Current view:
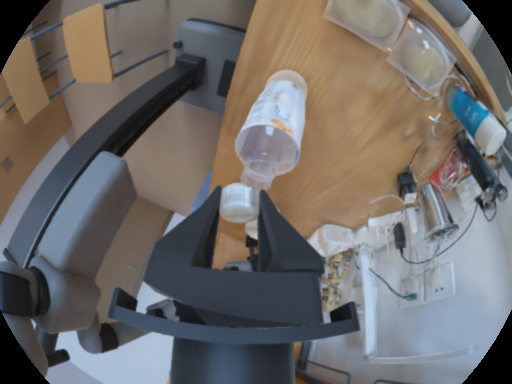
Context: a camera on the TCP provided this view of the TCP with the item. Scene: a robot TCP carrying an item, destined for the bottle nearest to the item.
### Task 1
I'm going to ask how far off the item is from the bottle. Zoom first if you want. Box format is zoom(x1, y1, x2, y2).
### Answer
zoom(200, 130, 300, 230)
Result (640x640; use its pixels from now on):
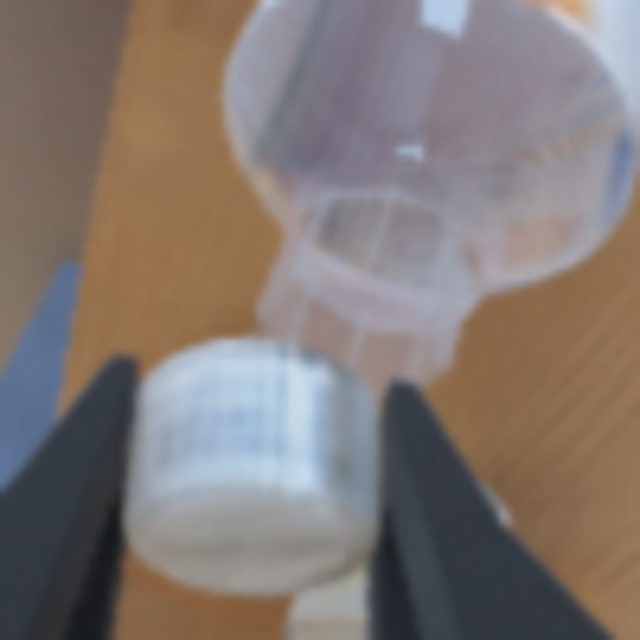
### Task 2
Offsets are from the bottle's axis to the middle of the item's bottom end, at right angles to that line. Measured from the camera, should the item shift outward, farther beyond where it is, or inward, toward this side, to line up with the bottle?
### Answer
Inward
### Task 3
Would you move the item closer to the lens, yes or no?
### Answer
Yes
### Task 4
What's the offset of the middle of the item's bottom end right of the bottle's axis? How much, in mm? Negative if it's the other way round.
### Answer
-8.2
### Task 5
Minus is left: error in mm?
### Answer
-8.2 mm
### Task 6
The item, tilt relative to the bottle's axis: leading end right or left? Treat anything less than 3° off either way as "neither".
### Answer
Left
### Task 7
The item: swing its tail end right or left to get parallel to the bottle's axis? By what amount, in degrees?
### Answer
15° left
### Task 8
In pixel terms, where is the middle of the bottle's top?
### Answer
[351, 342]
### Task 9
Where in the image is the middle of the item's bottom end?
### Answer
[256, 403]
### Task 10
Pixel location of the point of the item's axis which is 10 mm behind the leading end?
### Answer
[254, 475]
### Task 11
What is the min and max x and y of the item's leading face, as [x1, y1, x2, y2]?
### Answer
[143, 334, 370, 463]
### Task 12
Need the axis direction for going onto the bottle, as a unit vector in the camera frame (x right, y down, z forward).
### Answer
[0.24, -0.78, 0.58]
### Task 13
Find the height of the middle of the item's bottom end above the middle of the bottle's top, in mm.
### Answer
8.5
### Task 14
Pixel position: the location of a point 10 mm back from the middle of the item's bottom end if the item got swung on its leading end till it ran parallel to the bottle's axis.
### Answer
[232, 471]
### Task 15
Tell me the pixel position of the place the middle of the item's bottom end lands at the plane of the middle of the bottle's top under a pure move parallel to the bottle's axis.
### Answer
[276, 349]
